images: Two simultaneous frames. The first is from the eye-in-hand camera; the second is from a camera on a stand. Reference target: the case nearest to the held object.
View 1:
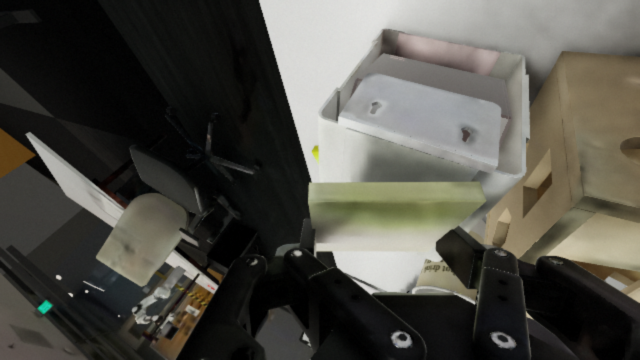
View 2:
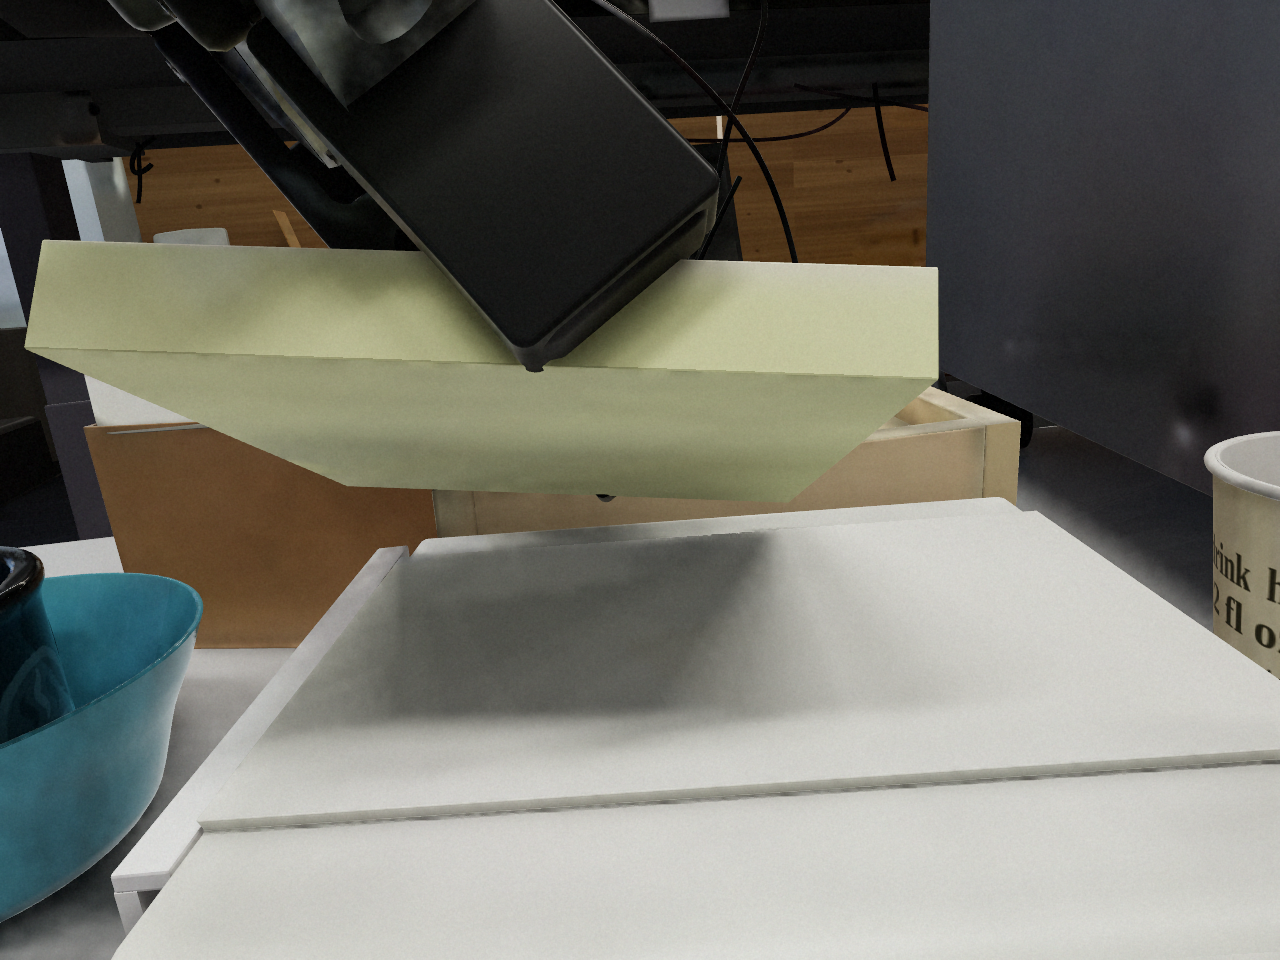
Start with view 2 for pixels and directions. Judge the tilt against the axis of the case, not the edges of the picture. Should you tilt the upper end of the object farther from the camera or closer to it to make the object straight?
closer
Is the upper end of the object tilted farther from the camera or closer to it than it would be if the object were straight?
farther
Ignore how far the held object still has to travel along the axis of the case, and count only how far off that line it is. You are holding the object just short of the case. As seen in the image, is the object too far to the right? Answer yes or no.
No
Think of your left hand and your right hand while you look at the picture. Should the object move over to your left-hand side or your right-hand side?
It should move over to the right-hand side.
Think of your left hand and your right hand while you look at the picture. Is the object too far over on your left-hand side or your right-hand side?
It's too far over on the left-hand side.
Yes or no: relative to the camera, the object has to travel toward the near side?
No
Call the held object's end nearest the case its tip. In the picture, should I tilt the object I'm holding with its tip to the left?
No
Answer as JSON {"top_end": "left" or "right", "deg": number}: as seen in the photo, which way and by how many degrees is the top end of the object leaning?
{"top_end": "right", "deg": 7.0}
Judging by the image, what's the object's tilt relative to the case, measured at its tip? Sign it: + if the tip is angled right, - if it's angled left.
-7.0°
